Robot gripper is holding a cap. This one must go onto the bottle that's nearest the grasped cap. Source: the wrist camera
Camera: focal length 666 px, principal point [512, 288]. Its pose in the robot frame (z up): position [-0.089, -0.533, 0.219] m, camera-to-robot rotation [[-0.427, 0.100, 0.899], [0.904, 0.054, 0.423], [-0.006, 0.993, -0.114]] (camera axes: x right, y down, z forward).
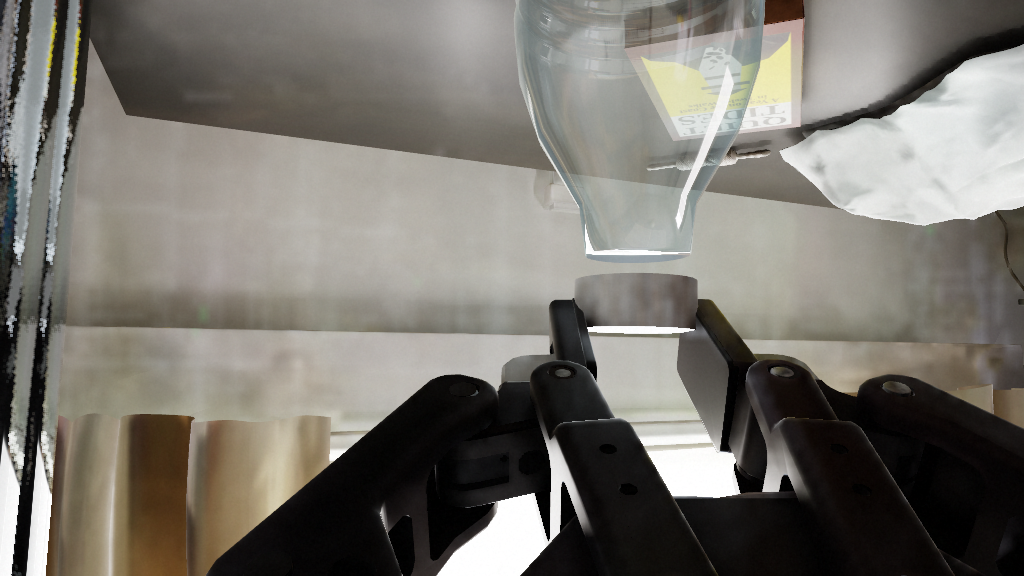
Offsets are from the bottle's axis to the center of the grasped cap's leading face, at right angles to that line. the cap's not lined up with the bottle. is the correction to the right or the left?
to the right

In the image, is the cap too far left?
Yes

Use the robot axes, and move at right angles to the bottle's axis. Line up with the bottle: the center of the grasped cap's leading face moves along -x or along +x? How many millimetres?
3.6 mm -x

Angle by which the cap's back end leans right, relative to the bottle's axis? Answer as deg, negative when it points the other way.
-1

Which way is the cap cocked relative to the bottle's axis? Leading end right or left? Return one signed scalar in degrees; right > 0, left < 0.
1

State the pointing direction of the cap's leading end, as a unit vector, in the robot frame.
[0.00, 0.02, -1.00]

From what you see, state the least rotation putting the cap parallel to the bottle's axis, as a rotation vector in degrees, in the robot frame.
[-1, 0, 0]

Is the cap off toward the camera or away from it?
away

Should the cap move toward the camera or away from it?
toward

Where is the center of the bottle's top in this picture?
[637, 255]

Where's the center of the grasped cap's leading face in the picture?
[635, 281]

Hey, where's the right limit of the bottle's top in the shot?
[692, 254]

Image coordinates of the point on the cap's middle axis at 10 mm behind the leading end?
[634, 321]

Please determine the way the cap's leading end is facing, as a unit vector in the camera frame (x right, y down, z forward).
[0.02, -0.99, 0.12]

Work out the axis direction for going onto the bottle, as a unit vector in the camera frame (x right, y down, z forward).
[0.01, -0.99, 0.11]

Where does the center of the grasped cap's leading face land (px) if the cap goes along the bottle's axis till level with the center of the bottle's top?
[634, 258]
